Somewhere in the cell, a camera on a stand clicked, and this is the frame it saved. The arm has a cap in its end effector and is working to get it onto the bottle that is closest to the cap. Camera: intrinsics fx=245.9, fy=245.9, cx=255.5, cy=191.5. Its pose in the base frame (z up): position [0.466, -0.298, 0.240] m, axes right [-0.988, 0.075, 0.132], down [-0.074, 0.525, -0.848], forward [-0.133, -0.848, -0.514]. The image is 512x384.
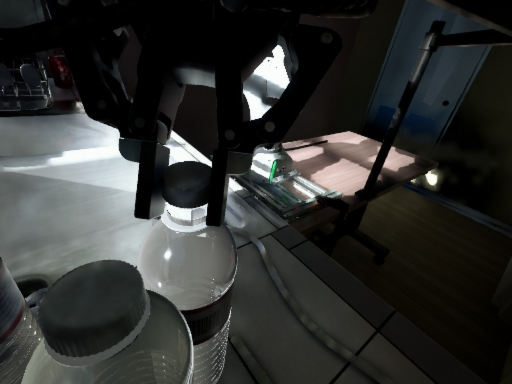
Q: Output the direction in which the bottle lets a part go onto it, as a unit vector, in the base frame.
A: [0.00, 0.00, -1.00]
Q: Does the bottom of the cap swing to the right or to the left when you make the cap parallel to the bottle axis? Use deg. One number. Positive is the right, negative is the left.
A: -3.1
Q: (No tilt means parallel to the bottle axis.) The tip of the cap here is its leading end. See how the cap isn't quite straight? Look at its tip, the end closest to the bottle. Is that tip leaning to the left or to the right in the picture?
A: Right
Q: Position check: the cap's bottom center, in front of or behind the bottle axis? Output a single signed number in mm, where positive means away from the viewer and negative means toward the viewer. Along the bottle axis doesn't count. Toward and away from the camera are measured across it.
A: 0.6
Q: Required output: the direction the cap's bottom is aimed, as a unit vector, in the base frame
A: [-0.04, -0.13, -0.99]
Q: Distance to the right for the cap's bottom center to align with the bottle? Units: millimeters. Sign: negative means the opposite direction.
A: -0.2
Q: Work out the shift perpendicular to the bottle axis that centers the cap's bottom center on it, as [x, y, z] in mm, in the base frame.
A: [0.1, 0.6, 0.0]
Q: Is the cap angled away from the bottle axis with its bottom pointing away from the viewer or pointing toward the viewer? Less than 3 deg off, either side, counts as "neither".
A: Away
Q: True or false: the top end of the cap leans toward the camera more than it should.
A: True
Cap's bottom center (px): (189, 190)
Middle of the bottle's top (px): (189, 197)
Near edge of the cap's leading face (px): (190, 209)
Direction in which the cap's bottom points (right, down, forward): [-0.11, 0.78, 0.62]
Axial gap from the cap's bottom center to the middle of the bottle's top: 4.0 mm
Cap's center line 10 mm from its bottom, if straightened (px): (189, 175)
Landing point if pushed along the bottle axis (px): (190, 196)
